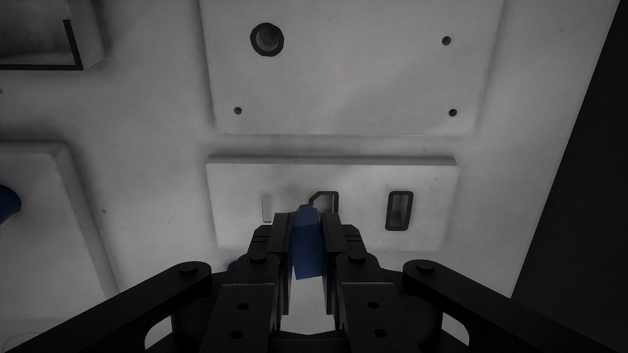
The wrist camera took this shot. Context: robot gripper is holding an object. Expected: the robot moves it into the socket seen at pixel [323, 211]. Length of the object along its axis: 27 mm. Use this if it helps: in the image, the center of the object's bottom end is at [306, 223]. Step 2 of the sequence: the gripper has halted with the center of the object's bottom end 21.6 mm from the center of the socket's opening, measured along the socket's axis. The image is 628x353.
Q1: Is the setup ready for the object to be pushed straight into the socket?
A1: No. Swing the object's rear end 15° farther from the camera, pivoting on its leading end. Move the object 8 mm right and 9 mm farther from the camera. Then guide it straight in.
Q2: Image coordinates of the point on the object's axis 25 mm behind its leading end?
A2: [306, 250]
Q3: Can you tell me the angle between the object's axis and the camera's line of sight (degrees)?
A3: 23°
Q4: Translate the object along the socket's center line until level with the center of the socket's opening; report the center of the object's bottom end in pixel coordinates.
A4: [307, 196]
